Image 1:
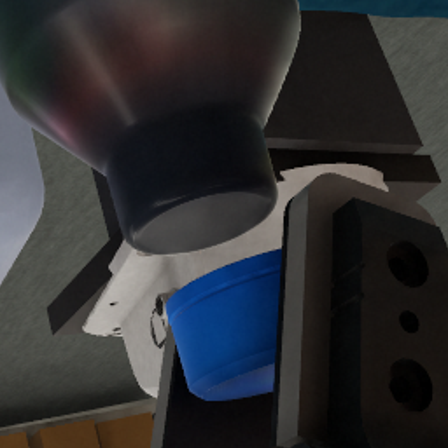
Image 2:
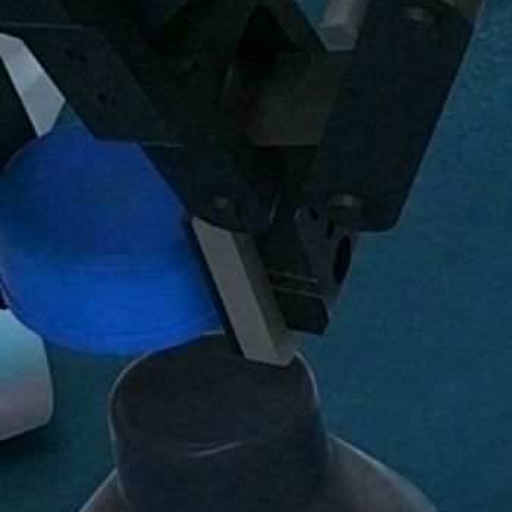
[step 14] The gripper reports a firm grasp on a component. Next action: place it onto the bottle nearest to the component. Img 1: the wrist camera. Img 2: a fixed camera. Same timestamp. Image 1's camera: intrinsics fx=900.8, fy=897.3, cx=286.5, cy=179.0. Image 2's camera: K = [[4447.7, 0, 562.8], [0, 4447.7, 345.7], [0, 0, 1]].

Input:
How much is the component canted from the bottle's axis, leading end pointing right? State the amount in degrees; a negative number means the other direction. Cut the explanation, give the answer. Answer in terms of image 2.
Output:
-3.9
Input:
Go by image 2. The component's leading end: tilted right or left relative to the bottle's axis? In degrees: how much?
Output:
3.9° left
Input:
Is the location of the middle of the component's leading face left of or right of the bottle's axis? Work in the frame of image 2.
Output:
left
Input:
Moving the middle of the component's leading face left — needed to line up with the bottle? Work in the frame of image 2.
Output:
no
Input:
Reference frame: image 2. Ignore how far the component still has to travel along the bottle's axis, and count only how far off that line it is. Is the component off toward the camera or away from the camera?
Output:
away from the camera
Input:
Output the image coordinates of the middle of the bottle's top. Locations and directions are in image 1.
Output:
(204, 223)
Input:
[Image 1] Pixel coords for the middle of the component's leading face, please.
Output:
(273, 279)
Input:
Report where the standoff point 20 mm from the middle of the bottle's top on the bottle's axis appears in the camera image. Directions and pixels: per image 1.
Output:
(238, 333)
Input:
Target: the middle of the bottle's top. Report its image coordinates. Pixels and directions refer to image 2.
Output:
(209, 387)
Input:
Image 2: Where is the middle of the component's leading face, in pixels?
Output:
(130, 273)
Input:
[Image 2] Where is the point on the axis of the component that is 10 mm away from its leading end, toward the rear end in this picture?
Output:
(124, 213)
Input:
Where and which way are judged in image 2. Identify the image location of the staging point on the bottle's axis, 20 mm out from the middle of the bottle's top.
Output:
(187, 267)
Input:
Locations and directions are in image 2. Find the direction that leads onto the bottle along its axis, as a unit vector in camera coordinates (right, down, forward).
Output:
[0.09, 0.79, 0.61]
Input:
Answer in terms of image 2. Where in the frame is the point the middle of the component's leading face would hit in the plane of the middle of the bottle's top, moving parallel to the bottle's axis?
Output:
(147, 364)
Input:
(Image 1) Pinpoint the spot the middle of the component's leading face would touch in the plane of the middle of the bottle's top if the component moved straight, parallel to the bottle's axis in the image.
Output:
(245, 194)
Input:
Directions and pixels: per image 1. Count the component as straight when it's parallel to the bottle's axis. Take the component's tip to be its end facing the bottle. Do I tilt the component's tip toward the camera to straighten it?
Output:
No.
